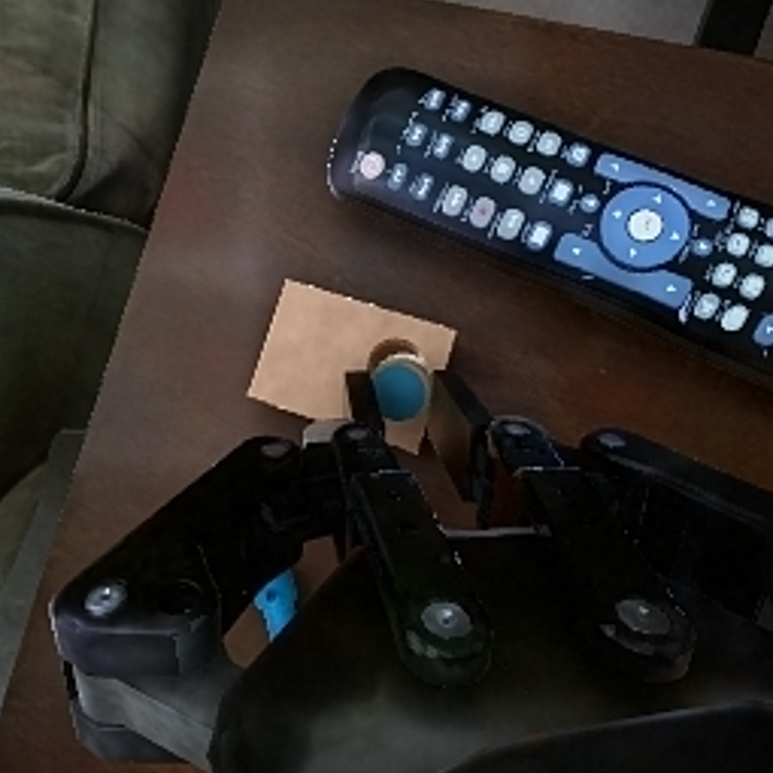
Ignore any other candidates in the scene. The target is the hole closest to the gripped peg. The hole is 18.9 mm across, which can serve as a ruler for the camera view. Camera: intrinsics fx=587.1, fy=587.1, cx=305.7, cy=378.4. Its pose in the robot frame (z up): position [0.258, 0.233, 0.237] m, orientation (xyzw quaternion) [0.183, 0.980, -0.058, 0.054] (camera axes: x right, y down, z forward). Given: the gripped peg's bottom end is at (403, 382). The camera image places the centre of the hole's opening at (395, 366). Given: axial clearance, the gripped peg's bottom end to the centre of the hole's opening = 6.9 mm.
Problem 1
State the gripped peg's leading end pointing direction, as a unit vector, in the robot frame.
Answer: [-0.15, -0.16, -0.97]
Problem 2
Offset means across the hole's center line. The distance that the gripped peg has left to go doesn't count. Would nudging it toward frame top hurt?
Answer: No
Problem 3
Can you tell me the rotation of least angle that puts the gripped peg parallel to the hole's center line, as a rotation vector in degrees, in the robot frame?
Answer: [9, -9, 0]
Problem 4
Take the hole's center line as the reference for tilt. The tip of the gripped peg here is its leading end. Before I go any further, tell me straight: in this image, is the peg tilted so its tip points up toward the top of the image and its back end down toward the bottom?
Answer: Yes
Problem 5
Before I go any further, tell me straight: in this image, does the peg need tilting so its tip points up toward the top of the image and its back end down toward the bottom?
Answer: No
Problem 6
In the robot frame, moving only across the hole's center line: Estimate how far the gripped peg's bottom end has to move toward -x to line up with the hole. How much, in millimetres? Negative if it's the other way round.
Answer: 0.1
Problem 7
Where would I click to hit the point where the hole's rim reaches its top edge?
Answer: (395, 337)
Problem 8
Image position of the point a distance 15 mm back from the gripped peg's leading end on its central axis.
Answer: (400, 388)
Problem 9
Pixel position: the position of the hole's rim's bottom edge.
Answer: (396, 396)
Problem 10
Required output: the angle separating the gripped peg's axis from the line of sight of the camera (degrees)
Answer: 8 degrees
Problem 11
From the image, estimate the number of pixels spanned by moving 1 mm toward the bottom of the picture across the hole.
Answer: 3.1
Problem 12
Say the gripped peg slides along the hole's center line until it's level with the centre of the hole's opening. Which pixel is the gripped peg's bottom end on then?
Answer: (402, 384)
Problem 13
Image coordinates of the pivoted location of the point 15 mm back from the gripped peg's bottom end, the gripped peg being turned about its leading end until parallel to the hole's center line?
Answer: (404, 377)
